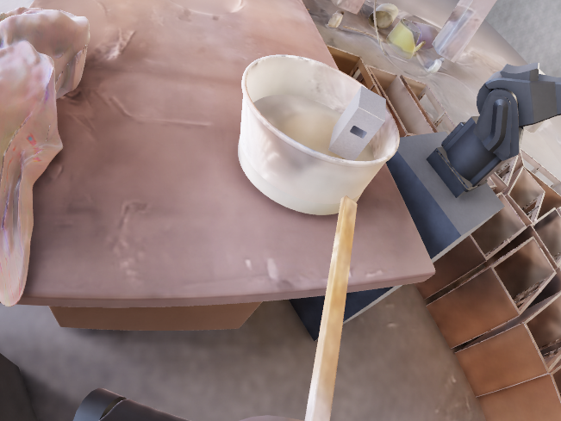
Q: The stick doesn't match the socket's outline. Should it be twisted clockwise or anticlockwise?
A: anticlockwise
